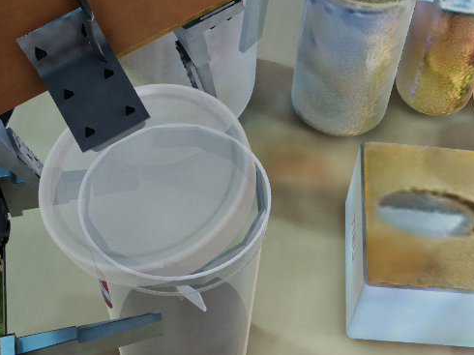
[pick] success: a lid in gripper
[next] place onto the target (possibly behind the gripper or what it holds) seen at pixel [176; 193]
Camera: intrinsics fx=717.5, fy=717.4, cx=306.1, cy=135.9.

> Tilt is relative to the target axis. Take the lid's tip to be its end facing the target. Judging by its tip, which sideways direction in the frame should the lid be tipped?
Left
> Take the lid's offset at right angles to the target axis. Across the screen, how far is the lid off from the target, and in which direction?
10 mm to the left
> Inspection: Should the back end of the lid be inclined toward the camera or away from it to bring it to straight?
The back end should be inclined 5.4° away from the camera.
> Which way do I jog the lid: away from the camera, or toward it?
away
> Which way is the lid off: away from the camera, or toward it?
toward
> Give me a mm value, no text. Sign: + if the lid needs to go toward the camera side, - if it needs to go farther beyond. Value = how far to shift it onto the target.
-8
